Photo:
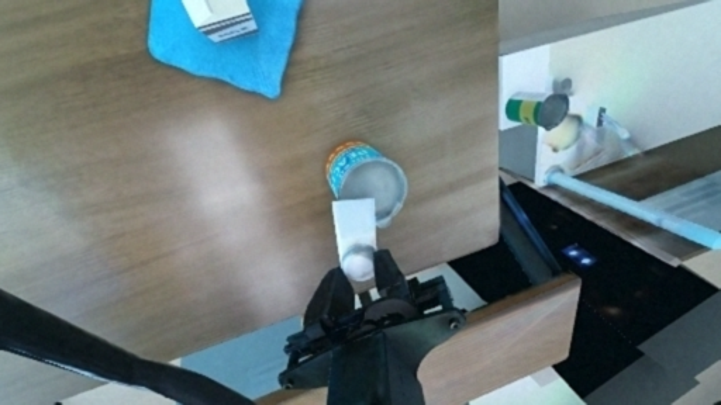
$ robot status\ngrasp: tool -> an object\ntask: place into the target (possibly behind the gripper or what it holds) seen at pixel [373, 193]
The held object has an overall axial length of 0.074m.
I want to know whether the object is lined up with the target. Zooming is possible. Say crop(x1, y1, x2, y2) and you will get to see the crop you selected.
crop(240, 90, 450, 300)
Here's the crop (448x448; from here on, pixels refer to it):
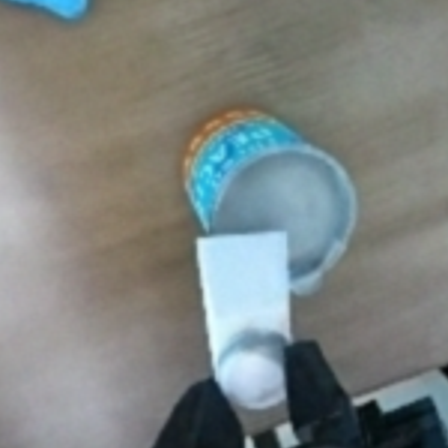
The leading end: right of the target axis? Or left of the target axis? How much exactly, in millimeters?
19.7 mm left
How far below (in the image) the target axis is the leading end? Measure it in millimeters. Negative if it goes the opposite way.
17.9
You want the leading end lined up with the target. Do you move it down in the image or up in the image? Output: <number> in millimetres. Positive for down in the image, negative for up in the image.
-17.9
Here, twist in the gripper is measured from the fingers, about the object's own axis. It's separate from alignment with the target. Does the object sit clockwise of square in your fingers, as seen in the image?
Yes
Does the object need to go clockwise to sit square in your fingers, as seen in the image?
No
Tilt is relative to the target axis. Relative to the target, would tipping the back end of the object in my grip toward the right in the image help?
Yes
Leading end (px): (243, 268)
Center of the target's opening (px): (284, 220)
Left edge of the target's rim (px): (214, 227)
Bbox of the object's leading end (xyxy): [196, 230, 287, 304]
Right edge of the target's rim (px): (350, 214)
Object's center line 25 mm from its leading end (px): (247, 299)
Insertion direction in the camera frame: [-0.26, -0.39, 0.88]
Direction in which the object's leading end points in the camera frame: [-0.09, -0.44, 0.90]
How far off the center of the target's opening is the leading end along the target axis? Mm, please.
Unclear at this size: roughly 0 to 15 mm. A closer look would settle it.
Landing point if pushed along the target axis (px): (240, 263)
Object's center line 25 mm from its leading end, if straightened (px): (258, 296)
